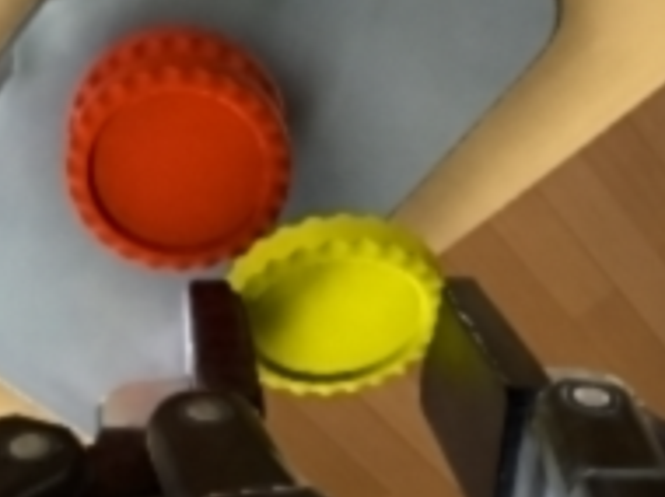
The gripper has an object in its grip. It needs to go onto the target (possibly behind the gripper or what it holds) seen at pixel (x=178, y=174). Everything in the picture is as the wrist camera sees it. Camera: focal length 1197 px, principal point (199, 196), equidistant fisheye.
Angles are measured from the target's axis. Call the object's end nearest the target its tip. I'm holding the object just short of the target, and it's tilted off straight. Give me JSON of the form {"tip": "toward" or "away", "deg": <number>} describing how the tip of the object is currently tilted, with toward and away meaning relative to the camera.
{"tip": "toward", "deg": 16.3}

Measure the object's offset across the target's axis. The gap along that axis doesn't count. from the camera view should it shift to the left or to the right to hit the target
to the left

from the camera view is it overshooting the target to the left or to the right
to the right

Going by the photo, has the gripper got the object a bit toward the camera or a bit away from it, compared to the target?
A bit away from the camera, 18 mm.

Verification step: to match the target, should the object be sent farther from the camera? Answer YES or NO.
NO

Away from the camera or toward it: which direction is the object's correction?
Toward the camera.
